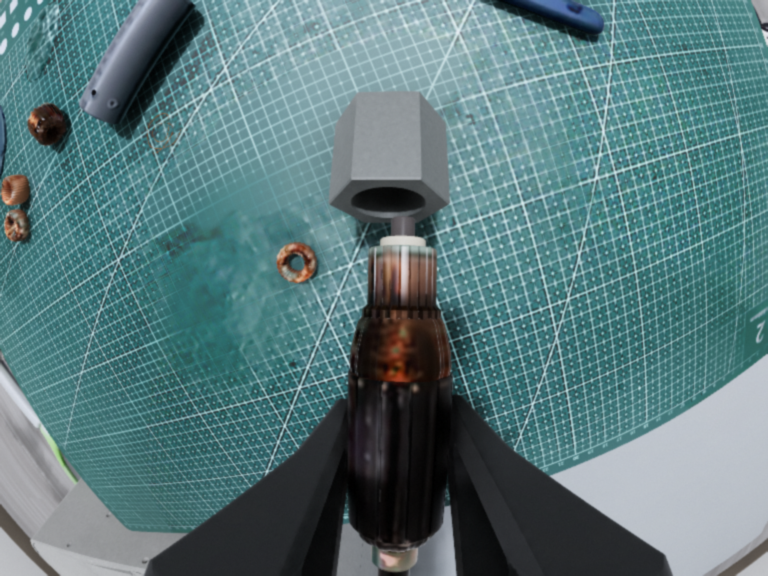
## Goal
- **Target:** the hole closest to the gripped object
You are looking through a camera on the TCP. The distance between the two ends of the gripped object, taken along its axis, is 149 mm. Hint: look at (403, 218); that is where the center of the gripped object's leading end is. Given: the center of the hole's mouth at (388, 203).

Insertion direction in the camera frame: [0.02, -0.98, 0.19]
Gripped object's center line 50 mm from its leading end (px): (400, 394)
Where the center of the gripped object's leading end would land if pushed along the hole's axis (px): (403, 210)
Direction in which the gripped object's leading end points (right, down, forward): [0.02, -1.00, 0.03]
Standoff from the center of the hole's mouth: 2.5 mm
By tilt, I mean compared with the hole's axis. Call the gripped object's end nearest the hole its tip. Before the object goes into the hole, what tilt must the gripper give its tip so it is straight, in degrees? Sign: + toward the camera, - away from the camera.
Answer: -9°
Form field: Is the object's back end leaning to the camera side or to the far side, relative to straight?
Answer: The back end leans 9° to the far side.
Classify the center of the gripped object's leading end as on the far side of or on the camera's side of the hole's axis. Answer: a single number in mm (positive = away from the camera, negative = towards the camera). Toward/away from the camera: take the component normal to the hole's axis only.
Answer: 4.3
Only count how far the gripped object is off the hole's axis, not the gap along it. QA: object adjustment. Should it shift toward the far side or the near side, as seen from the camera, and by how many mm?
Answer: Near side, 4.3 mm
